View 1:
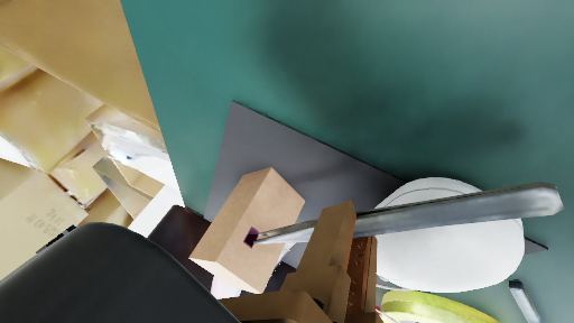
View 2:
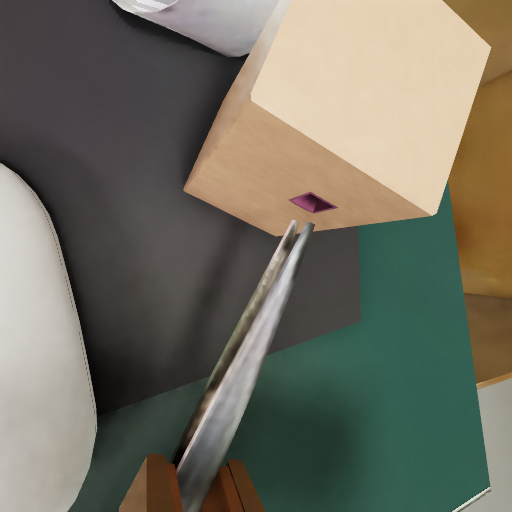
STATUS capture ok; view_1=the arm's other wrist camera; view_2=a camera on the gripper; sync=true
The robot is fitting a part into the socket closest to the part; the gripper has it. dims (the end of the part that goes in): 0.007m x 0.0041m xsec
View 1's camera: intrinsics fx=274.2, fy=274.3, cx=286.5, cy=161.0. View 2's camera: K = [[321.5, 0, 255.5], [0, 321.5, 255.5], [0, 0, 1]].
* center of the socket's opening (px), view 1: [251, 237]
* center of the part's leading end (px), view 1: [256, 238]
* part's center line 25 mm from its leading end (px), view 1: [286, 234]
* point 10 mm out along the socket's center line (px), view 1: [261, 237]
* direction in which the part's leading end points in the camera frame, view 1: [-0.70, 0.27, 0.66]
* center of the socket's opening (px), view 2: [311, 203]
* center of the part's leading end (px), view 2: [303, 221]
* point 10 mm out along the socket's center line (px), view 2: [296, 243]
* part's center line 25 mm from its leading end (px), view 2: [258, 322]
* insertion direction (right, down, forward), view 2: [0.37, -0.92, 0.13]
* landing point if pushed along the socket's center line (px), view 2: [311, 202]
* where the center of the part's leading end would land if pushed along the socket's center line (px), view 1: [251, 238]

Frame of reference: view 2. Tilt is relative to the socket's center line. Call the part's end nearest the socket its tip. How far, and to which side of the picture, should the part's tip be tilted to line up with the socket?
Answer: 3° to the left

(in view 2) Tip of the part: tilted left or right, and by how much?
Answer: Right by 3°

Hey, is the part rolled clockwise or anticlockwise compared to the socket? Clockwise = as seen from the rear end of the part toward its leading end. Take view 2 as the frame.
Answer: clockwise

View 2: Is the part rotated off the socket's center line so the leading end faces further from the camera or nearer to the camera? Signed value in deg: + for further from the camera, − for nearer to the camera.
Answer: -6

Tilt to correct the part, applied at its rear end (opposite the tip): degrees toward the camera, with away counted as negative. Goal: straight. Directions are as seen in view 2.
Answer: 6°

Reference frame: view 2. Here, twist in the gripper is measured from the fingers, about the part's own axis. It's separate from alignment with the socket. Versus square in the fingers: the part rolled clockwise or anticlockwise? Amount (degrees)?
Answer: 1 deg clockwise
